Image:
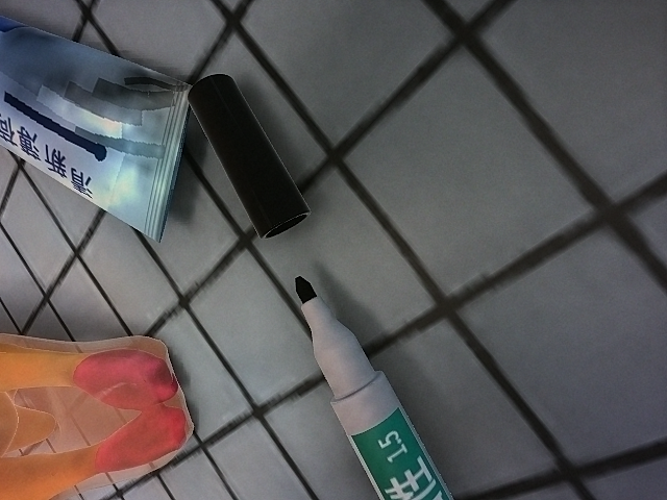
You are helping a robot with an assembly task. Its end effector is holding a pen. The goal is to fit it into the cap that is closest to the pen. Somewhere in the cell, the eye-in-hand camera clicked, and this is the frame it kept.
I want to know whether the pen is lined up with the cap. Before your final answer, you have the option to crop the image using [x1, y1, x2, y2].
[190, 150, 400, 360]
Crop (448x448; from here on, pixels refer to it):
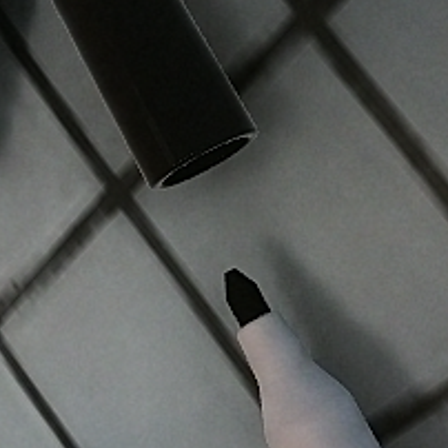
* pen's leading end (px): (229, 271)
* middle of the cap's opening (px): (206, 162)
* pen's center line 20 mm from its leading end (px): (307, 415)
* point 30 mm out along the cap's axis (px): (325, 376)
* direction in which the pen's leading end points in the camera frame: [-0.49, -0.86, 0.17]
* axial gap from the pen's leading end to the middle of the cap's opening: 13 mm
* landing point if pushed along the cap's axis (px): (179, 179)
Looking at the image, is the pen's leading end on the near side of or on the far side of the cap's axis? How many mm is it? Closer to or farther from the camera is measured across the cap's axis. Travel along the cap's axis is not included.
far side, 2 mm
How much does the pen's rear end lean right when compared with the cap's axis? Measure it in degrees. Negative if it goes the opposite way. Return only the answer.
0
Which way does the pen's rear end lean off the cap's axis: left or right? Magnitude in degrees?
0 degrees
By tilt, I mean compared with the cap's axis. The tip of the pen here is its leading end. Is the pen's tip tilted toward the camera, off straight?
No.
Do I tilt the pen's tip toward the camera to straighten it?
Yes.
